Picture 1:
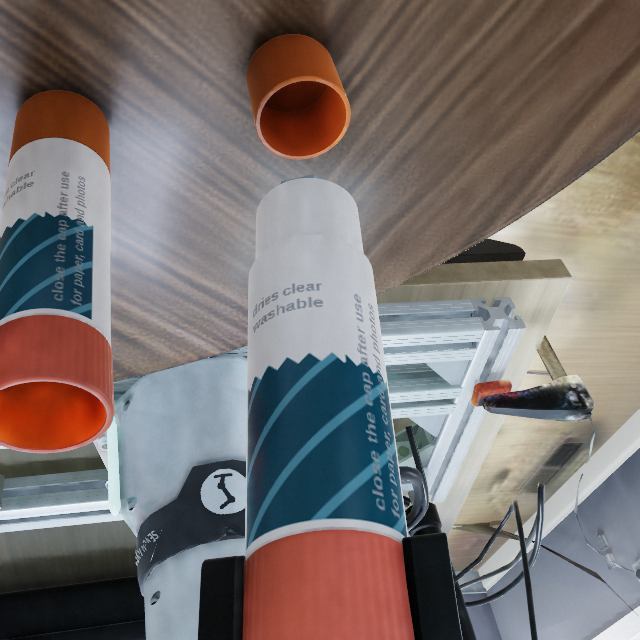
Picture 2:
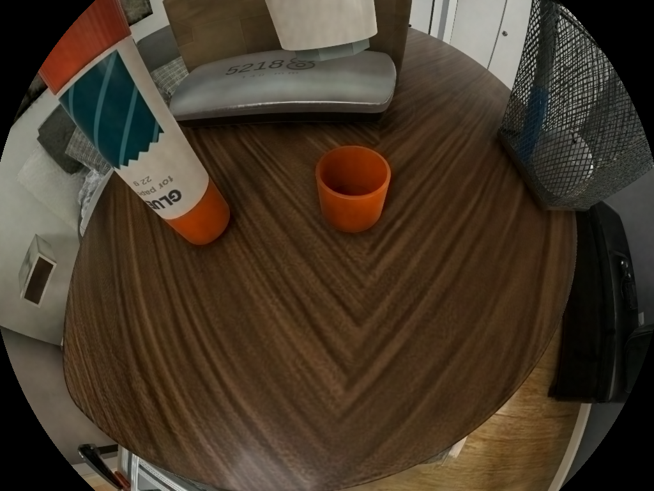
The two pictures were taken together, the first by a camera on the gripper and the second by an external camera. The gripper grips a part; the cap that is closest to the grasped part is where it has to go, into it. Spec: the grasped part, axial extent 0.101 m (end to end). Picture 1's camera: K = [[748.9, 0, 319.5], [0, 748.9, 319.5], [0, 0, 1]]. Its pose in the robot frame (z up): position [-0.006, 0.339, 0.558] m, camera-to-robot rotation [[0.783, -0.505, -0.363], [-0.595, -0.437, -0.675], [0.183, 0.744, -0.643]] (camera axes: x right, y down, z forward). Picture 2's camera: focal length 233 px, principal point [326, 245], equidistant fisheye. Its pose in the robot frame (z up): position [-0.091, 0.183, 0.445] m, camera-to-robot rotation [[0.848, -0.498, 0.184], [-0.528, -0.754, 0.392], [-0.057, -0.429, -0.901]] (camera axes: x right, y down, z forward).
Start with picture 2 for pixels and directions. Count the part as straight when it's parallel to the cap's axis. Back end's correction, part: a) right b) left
a

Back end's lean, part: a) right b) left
b

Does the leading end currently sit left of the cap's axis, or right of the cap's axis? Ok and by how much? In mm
Left, 5.9 mm

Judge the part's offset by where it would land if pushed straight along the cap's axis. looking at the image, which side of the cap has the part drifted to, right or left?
left

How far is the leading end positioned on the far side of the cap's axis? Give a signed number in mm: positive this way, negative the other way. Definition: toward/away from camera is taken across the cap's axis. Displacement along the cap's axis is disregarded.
+5.0

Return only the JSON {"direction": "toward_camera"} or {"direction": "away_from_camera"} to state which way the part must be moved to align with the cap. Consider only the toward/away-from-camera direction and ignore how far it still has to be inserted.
{"direction": "toward_camera"}

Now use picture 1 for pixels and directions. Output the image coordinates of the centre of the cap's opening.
[303, 120]

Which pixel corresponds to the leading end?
[306, 206]

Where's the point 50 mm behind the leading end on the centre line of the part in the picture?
[317, 384]

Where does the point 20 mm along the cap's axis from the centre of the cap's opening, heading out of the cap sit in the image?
[316, 165]

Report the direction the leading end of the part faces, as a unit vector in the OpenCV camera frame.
[-0.05, -0.76, 0.64]

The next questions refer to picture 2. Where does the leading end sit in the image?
[331, 48]

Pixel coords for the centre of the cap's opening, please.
[353, 169]

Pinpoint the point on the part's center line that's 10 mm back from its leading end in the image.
[323, 13]

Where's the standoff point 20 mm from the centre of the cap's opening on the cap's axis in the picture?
[355, 121]

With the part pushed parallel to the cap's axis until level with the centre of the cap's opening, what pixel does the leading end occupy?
[336, 159]

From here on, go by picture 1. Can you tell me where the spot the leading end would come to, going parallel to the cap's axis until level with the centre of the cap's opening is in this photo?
[280, 107]
